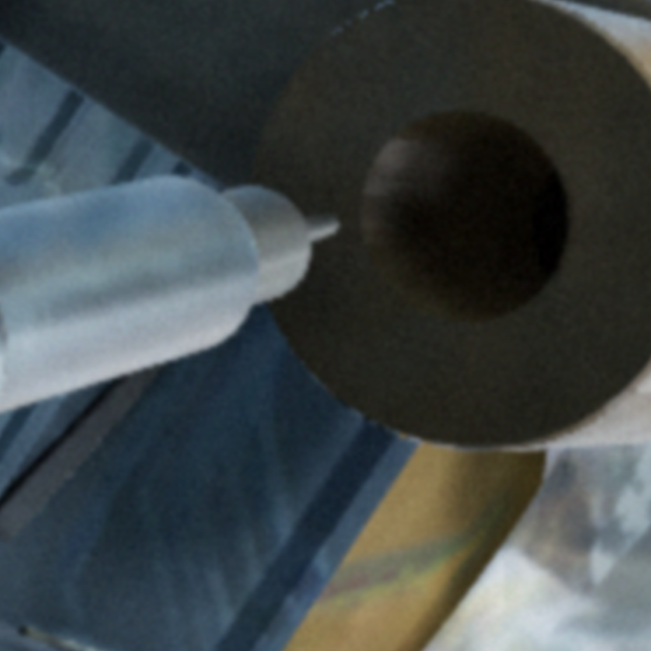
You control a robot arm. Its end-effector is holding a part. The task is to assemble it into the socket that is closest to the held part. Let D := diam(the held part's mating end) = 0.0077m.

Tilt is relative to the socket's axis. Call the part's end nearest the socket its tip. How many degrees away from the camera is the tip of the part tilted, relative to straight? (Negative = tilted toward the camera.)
1.7°

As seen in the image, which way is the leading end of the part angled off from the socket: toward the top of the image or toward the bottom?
top

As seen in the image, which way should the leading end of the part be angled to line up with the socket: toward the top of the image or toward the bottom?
bottom

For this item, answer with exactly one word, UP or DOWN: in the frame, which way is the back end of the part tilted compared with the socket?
DOWN

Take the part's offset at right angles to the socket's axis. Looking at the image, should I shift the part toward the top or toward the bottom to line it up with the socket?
Shift it toward the top of the image.

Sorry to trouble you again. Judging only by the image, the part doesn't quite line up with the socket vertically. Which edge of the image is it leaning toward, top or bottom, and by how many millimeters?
Bottom, 0.9 mm

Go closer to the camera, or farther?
Closer.

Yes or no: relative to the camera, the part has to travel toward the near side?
Yes
